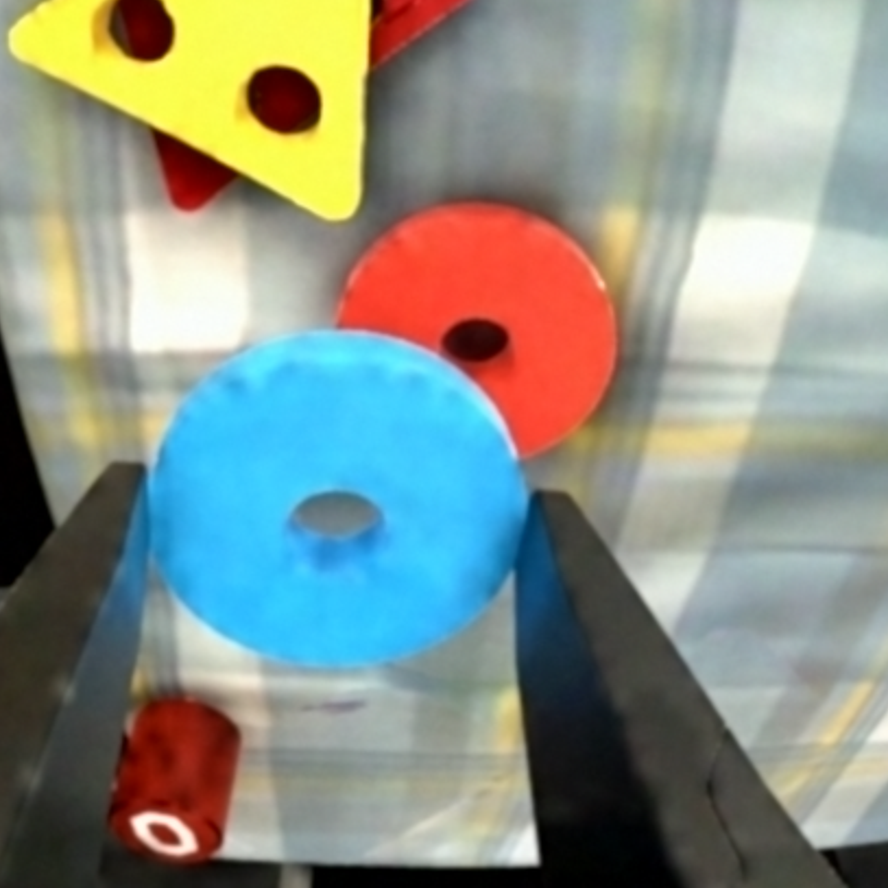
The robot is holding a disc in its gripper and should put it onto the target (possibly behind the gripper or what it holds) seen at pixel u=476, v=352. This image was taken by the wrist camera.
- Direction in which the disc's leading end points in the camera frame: [-0.05, -0.61, 0.79]
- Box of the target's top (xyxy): [335, 218, 616, 466]
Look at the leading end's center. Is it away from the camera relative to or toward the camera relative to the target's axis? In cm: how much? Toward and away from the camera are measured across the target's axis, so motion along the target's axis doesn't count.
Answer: Away, 0.03 cm
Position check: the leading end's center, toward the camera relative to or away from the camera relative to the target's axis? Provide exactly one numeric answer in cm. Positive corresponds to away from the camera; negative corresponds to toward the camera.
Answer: 0.03
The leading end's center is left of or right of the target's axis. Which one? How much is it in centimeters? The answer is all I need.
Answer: Left, 1.83 cm
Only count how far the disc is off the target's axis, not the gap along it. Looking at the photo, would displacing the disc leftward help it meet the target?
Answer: No
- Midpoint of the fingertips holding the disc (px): (327,501)
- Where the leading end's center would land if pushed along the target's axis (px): (358,349)
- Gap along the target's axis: 3.72 cm
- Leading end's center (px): (336,496)
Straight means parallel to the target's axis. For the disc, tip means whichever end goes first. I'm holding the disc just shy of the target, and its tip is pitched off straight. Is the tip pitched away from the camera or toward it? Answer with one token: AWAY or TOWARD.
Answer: AWAY
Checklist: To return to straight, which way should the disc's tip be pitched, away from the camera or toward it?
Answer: The tip should be pitched 3° toward the camera.
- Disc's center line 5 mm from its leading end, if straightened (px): (332,522)
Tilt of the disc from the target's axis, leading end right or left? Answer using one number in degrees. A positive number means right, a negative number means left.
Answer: -6
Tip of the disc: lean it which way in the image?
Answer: Right
